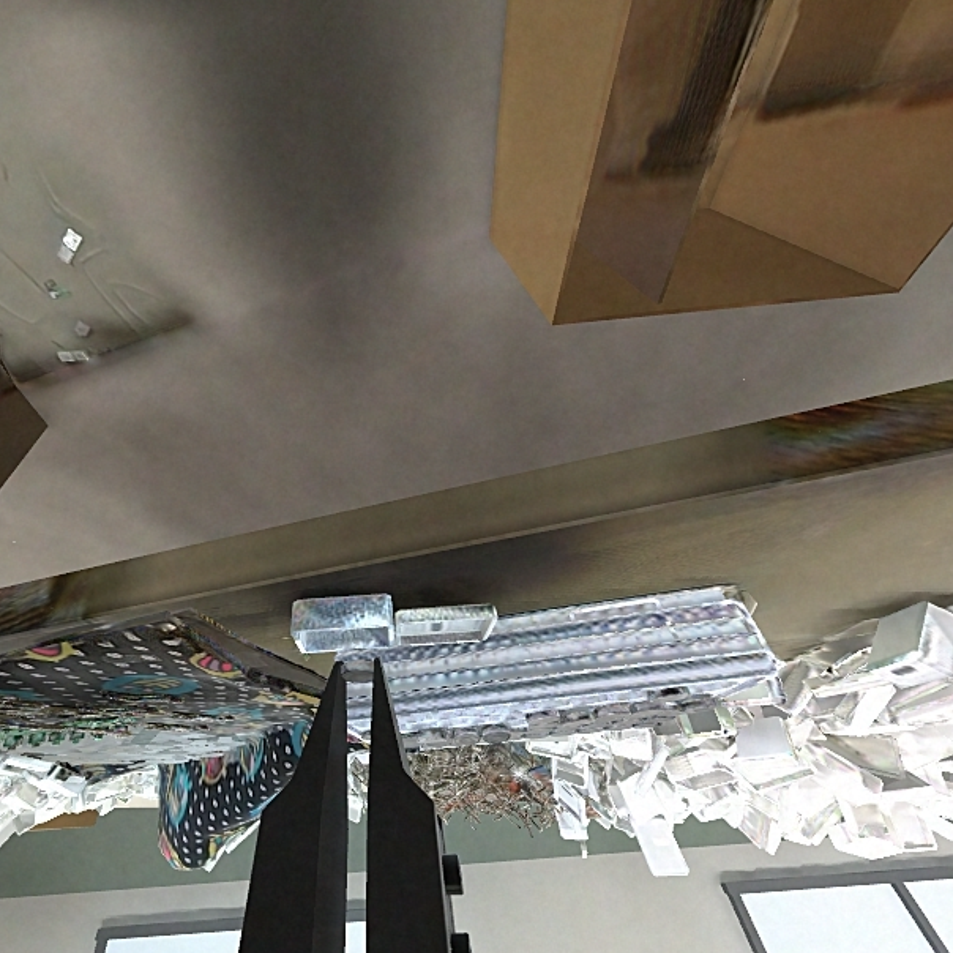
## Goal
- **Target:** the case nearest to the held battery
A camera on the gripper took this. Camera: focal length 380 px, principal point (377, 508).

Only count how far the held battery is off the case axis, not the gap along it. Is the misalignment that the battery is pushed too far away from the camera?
Yes
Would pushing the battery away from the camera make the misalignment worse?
Yes
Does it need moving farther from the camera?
No.
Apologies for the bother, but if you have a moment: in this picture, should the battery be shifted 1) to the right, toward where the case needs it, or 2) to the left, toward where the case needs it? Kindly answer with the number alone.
2
